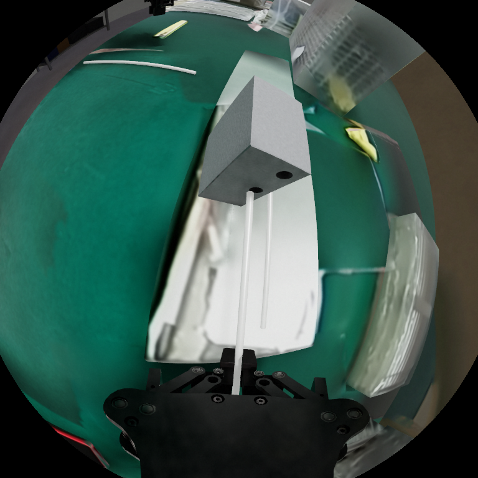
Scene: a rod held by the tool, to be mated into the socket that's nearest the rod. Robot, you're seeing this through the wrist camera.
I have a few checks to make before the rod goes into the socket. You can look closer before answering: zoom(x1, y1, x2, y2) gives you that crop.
zoom(200, 150, 300, 250)
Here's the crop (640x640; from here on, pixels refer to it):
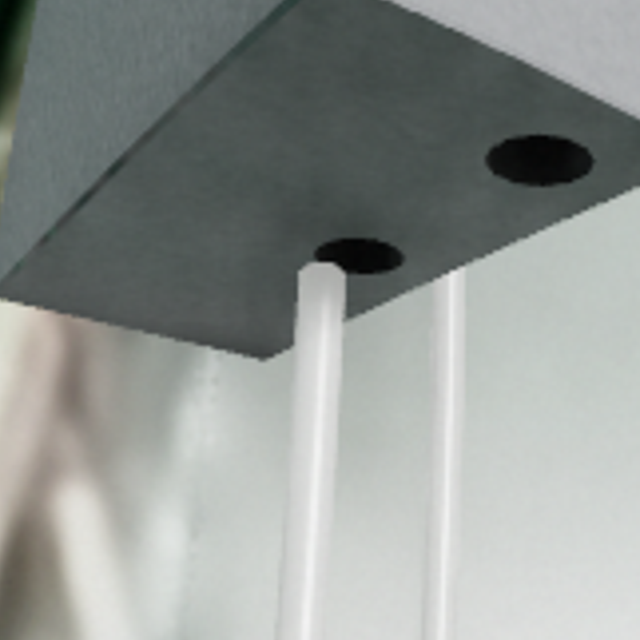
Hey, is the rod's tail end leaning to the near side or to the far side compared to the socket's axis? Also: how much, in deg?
Near side, 4°
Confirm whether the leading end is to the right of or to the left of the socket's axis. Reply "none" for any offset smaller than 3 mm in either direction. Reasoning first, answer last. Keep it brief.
Leading end at (322, 269), socket at (359, 256)
Gap along the axis ≈ 2.9 mm
Pushed straight in, it lands at (324, 243)
Its miss has a component of 36.1 px left
Scale that way ≈ 9.88 px/mm
Offset = 36.1 / 9.88 = 3.7 mm
Answer: Left
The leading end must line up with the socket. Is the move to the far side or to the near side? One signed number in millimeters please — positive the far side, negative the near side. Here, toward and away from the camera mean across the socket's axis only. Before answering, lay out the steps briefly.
Leading end at (322, 269), socket at (359, 256)
Gap along the axis ≈ 2.9 mm
Pushed straight in, it lands at (324, 243)
Its miss has a component of 11.4 px to the near side
Scale that way ≈ 3.95 px/mm
Offset = 11.4 / 3.95 = 2.9 mm
Answer: 2.9
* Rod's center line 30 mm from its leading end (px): (304, 564)
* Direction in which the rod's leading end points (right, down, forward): [0.07, -0.98, 0.20]
